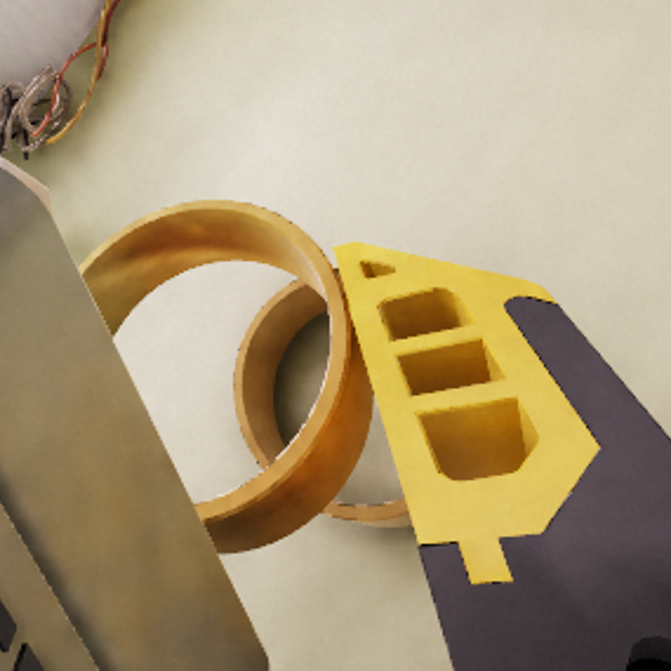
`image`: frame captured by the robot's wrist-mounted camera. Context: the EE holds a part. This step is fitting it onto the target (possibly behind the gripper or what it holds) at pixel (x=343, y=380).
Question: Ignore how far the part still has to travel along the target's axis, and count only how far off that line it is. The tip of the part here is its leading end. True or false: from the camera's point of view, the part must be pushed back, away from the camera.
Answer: False

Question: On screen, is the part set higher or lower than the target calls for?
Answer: lower

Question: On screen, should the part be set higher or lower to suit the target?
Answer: higher

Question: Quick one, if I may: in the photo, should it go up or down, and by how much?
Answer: Up, 15.6 mm

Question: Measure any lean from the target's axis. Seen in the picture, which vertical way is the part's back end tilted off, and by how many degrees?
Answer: Up, 10.6°

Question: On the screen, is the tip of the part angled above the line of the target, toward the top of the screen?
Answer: No
